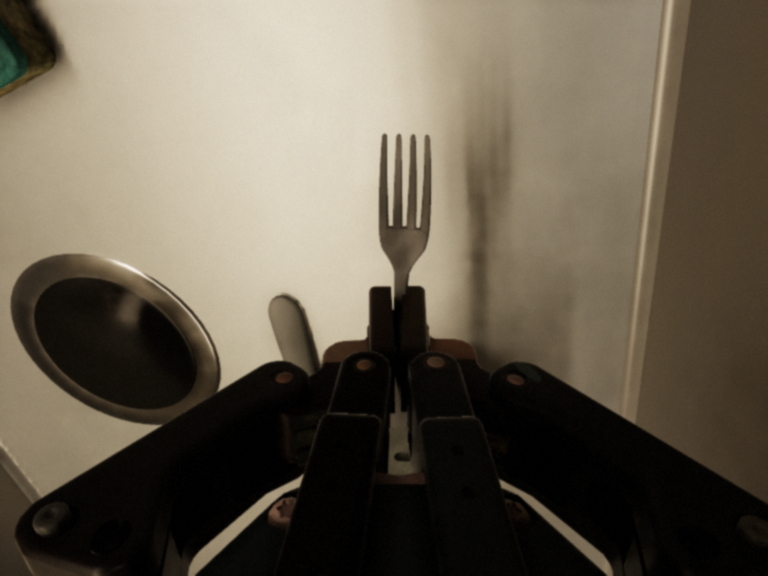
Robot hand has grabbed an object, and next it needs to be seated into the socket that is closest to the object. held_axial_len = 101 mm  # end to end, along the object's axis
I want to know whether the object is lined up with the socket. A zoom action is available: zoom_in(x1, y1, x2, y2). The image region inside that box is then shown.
zoom_in(350, 400, 450, 500)
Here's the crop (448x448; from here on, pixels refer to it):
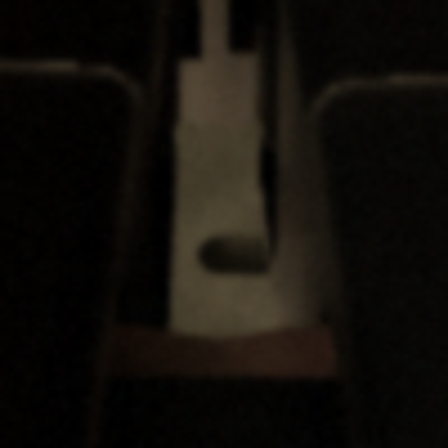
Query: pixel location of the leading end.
[218, 121]
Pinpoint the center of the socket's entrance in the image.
[245, 255]
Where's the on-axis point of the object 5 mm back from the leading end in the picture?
[219, 72]
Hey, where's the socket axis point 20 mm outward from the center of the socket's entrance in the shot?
[209, 75]
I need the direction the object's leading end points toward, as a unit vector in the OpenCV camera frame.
[0.00, 0.89, 0.46]
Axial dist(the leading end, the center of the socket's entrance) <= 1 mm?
no
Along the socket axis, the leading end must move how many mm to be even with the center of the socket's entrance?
12.2 mm
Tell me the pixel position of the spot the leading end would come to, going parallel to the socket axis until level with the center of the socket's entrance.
[239, 227]
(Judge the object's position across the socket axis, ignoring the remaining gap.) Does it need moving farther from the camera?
No.
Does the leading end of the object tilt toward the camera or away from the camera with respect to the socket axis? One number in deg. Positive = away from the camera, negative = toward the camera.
-2
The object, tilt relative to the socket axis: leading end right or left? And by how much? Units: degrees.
left, 10 degrees
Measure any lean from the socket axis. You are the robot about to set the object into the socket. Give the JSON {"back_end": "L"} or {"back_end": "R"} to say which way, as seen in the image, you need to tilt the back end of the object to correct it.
{"back_end": "L"}
